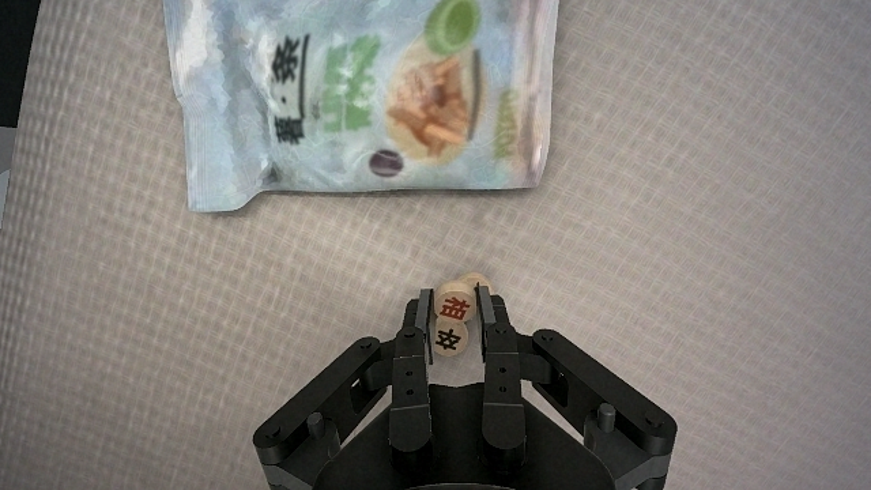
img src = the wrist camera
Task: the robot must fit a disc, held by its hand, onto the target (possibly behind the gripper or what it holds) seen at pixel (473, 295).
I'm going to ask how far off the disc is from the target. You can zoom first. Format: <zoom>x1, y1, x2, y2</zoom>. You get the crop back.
<zoom>390, 210, 540, 360</zoom>
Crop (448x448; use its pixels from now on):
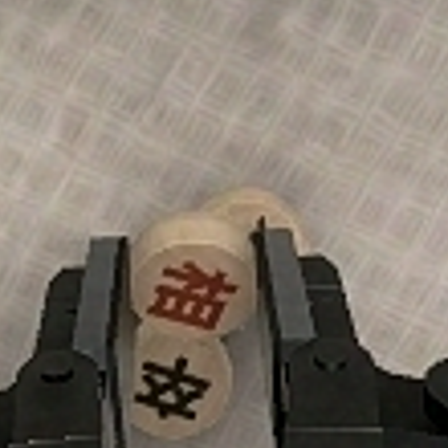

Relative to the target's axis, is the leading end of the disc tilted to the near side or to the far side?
Near side

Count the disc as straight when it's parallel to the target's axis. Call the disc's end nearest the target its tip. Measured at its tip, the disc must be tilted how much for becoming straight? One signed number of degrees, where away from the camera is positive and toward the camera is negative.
+19°

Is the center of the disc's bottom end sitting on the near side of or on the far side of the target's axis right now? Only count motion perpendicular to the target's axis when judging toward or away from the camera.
Near side

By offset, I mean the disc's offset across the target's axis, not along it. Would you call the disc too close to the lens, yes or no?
Yes

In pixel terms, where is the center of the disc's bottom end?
[192, 257]

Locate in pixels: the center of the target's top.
[247, 257]

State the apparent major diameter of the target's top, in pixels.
118 px

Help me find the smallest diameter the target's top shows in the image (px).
111 px

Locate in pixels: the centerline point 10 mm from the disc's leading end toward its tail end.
[193, 291]

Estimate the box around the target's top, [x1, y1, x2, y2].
[188, 200, 306, 313]

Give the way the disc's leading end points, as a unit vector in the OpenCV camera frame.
[0.03, -0.50, 0.86]

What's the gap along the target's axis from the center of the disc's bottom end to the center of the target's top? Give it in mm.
10 mm

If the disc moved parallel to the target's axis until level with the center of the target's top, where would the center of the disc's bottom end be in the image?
[191, 240]

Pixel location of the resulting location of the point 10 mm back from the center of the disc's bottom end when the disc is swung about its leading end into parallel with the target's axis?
[193, 275]

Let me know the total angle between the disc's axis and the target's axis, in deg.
19 degrees
